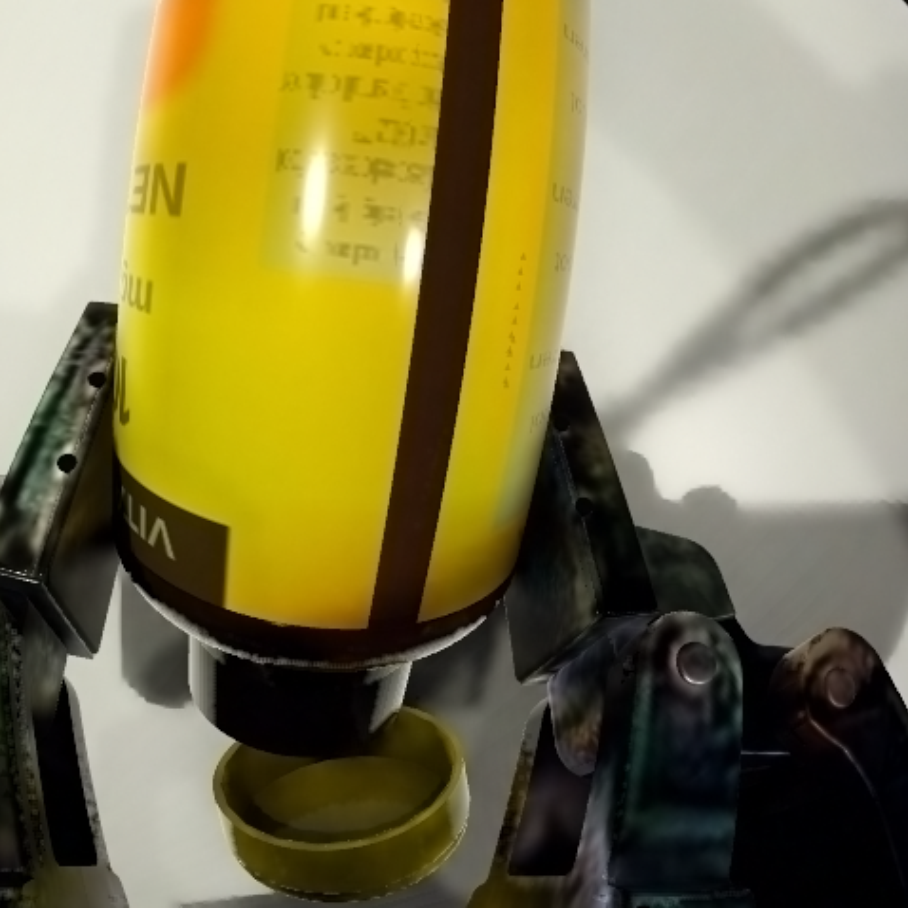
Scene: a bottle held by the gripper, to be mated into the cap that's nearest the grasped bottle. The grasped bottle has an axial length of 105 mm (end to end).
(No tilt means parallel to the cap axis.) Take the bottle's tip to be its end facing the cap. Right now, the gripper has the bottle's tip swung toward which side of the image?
Left

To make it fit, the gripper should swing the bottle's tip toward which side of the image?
Right

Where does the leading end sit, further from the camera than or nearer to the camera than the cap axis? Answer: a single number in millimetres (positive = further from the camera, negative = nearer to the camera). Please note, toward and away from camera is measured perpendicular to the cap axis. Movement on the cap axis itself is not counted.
-2

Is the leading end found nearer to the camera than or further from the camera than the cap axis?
nearer

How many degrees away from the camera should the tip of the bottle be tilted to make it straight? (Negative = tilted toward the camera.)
-12.6°

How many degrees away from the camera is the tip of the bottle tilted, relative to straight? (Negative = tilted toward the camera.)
12.6°

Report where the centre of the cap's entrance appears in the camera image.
[336, 765]

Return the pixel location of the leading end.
[296, 680]

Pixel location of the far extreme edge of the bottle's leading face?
[291, 620]

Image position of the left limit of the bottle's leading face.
[189, 676]

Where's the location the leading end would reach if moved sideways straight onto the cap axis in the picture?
[317, 669]
